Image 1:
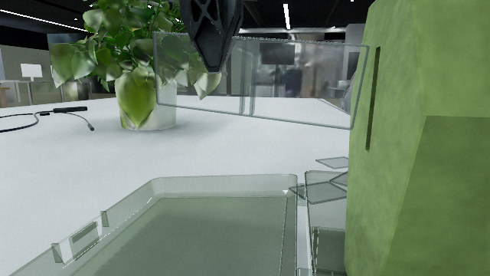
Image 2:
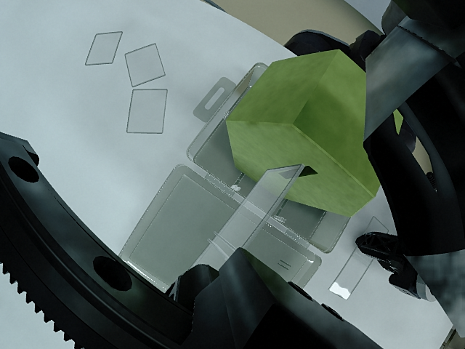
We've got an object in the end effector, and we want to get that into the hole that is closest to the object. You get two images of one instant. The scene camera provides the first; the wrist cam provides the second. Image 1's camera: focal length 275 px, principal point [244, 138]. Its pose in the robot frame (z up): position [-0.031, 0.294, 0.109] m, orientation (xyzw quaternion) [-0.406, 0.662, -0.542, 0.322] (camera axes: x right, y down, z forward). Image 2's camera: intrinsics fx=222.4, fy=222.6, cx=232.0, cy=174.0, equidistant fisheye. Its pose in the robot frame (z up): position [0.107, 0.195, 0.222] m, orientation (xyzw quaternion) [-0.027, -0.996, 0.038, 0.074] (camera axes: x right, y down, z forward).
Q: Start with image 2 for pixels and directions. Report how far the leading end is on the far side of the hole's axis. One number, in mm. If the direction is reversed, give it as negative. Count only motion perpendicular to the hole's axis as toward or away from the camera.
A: -7.0
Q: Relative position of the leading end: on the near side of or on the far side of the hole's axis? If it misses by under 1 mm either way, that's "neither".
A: Near side
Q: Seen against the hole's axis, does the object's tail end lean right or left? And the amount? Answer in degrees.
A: Left, 3°
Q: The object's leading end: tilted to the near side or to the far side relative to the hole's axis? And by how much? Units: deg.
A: Far side, 6°
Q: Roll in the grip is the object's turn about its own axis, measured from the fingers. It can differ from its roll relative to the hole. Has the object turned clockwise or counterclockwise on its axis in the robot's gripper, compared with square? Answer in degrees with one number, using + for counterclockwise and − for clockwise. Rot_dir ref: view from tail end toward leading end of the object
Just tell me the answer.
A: -8
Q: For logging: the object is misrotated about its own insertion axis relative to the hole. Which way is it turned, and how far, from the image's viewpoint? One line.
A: clockwise 8 degrees
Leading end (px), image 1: [360, 89]
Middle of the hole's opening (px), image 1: [372, 101]
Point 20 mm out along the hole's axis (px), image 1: [325, 99]
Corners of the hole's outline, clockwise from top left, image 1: [375, 47], [380, 46], [369, 153], [365, 149]
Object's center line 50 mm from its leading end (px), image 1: [257, 79]
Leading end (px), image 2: [283, 167]
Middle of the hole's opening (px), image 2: [295, 173]
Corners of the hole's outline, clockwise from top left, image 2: [278, 173], [308, 165], [318, 173], [285, 179]
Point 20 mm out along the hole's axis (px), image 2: [277, 201]
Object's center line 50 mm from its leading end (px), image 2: [229, 240]
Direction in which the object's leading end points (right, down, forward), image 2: [0.61, -0.76, 0.23]
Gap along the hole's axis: 3.3 mm
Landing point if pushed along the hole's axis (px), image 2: [286, 163]
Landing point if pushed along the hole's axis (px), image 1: [368, 89]
